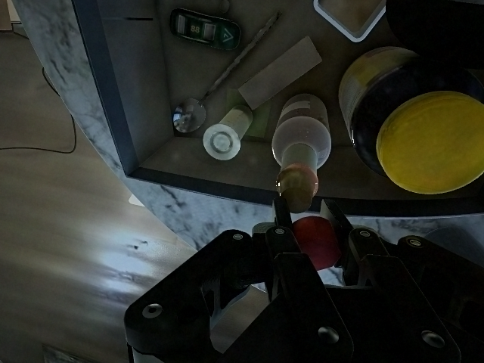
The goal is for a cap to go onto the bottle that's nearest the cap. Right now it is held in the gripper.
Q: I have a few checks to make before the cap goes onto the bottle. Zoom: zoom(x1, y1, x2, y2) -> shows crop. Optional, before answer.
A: zoom(240, 170, 370, 300)
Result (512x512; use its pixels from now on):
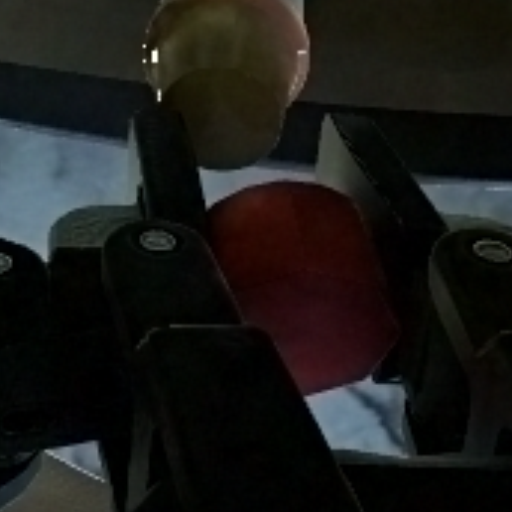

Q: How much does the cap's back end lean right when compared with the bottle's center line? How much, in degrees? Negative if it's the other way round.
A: 10

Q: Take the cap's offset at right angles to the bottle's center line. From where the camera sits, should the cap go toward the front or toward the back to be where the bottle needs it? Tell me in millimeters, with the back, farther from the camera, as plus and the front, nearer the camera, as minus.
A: -4.0 mm

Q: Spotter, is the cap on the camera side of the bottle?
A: No

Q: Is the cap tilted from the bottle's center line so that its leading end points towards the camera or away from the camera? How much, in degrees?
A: 8 deg towards

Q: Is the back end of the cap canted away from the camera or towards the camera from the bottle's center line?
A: away

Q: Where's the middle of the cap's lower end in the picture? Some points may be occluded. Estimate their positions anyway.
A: (278, 246)

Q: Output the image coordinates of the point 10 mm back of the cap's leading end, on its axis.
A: (292, 307)

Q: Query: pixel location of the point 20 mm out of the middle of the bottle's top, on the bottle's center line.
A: (210, 202)

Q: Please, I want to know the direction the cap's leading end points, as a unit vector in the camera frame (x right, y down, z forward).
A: [0.03, -0.60, 0.80]

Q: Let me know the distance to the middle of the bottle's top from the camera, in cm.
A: 16.7 cm

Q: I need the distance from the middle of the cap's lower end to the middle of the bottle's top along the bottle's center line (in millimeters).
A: 22.8

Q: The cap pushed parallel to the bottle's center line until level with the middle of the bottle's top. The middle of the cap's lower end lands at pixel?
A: (280, 148)

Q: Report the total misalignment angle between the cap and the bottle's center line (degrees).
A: 13
